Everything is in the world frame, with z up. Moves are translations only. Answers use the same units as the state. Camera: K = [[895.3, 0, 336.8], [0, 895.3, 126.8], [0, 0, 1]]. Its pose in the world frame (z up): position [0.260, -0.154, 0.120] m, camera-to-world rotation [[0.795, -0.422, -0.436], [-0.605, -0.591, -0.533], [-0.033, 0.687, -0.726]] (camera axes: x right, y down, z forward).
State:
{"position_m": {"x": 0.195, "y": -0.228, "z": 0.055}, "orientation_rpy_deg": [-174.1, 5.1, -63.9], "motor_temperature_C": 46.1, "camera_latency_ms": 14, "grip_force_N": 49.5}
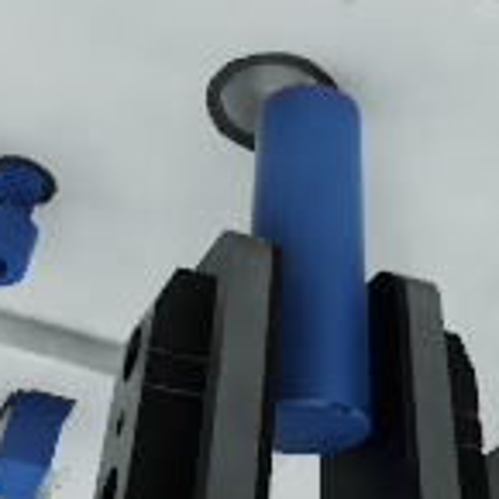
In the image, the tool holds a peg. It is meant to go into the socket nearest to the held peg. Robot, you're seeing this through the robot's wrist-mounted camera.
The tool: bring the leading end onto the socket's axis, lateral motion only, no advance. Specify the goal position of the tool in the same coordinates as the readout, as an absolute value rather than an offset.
{"x": 0.189, "y": -0.226, "z": 0.055}
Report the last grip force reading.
49.5 N
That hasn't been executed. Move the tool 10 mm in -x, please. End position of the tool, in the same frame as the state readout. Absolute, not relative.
{"x": 0.185, "y": -0.228, "z": 0.055}
